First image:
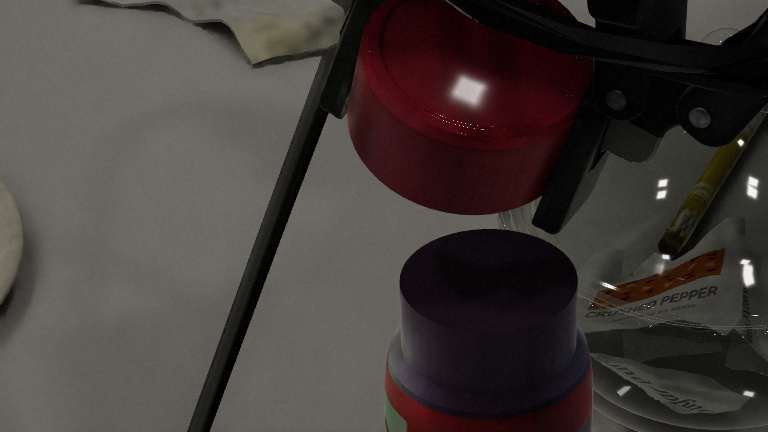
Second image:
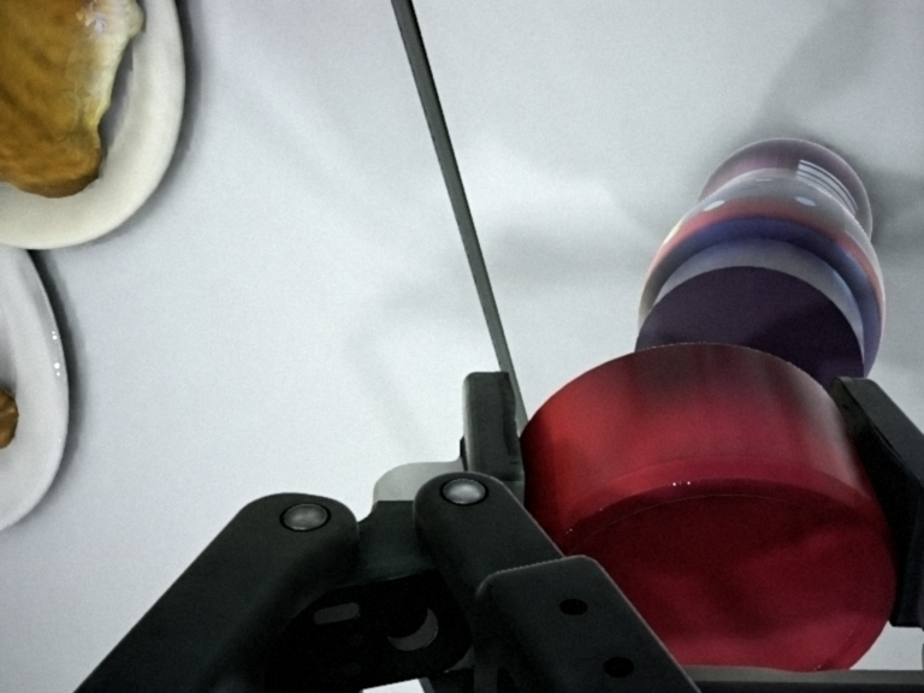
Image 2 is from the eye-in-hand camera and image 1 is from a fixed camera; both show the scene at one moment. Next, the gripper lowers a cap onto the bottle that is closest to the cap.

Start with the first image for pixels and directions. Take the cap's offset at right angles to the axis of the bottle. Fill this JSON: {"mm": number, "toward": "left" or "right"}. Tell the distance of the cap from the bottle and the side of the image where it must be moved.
{"mm": 6.2, "toward": "right"}
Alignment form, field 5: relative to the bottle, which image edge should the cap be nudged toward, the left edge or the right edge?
Right edge
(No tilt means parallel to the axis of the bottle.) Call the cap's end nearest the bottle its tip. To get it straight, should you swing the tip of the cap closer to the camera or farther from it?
closer
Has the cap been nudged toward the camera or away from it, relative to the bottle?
Away from it
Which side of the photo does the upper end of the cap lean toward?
The right.
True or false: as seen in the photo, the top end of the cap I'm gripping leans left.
False
